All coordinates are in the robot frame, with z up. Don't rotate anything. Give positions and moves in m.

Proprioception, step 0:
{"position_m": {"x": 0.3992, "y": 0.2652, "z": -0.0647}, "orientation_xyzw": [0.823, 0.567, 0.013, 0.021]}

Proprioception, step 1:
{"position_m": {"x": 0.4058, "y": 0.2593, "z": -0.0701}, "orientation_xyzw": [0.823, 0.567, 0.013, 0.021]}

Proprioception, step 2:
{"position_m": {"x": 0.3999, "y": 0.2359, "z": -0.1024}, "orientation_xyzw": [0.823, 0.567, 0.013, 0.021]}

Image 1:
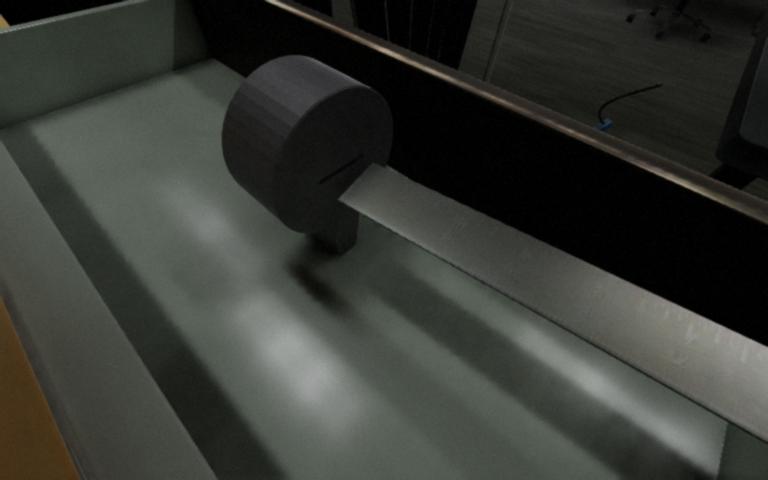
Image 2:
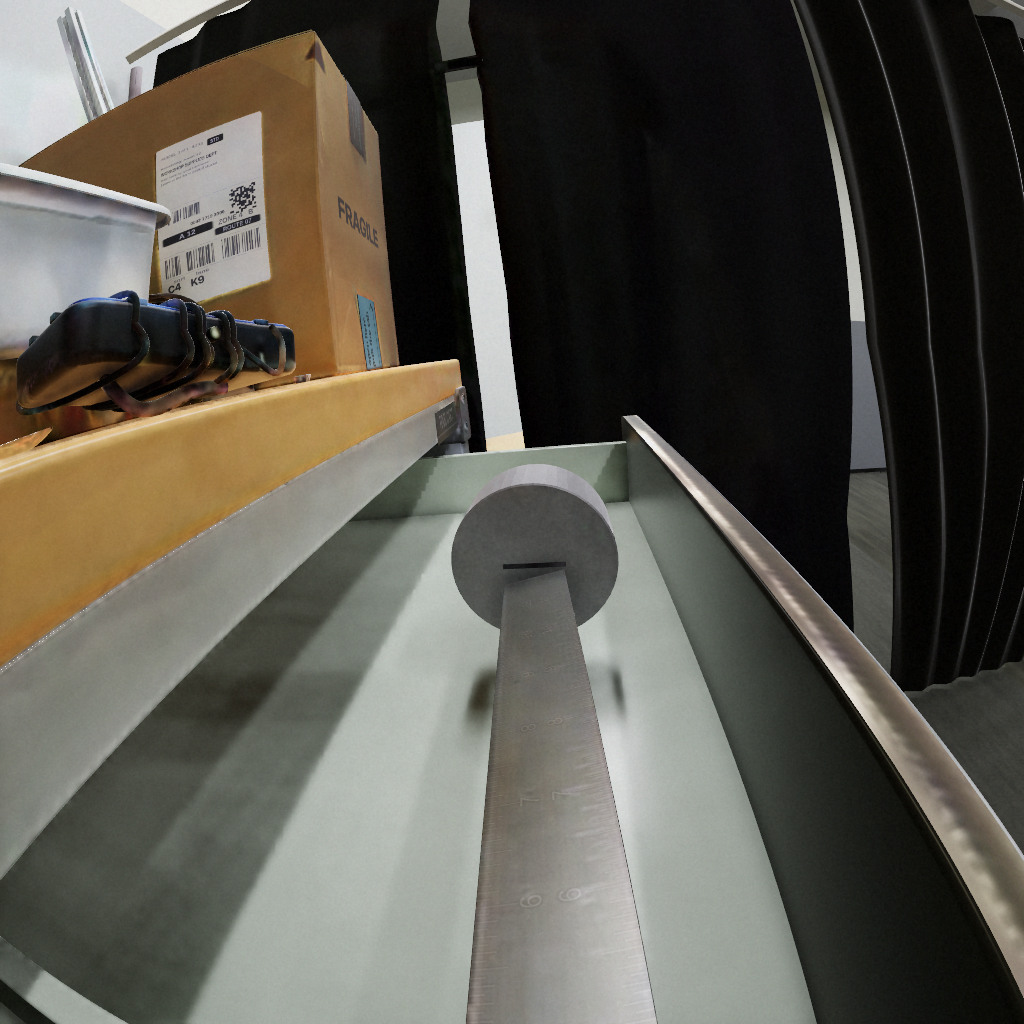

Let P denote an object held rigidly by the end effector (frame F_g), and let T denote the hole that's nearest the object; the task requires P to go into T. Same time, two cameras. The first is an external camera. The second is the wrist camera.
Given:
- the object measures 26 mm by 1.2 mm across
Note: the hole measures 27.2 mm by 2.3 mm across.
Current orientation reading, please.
[0.823, 0.567, 0.013, 0.021]
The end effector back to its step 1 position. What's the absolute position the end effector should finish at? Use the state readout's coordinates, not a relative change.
{"x": 0.4058, "y": 0.2593, "z": -0.0701}
